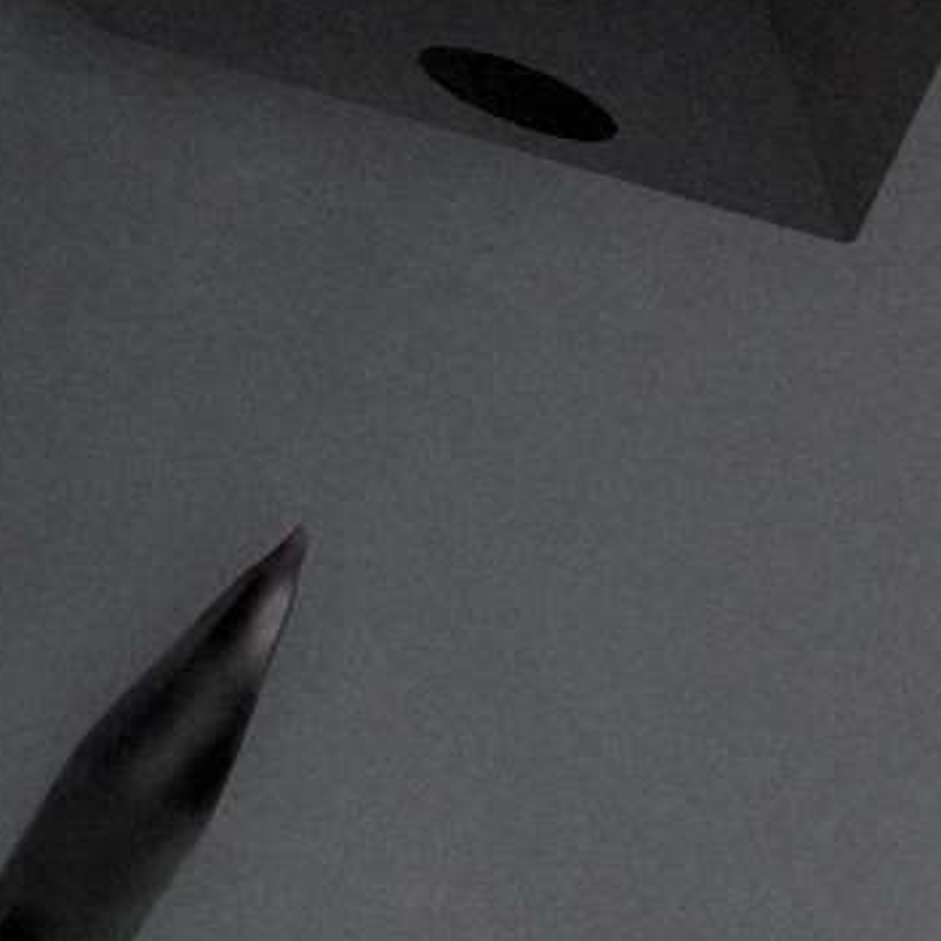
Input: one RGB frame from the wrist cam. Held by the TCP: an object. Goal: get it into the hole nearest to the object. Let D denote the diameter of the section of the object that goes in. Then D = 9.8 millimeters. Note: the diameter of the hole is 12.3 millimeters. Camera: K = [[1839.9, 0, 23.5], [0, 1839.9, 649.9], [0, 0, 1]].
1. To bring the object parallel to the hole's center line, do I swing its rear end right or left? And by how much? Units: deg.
Right, 9°
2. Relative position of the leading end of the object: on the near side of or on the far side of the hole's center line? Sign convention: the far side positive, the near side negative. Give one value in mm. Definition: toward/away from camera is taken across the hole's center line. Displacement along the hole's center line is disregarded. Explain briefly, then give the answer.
Leading end at (306, 528), hole at (516, 95)
Gap along the axis ≈ 28.0 mm
Pushed straight in, it lands at (498, 103)
Its miss has a component of 13.8 px to the far side
Scale that way ≈ 4.61 px/mm
Offset = 13.8 / 4.61 = 3.0 mm
Answer: 3.0
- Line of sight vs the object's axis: 89°
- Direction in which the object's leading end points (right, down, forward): [0.53, -0.84, -0.12]
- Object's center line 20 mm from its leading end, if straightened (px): (175, 819)
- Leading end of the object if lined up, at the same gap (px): (318, 532)
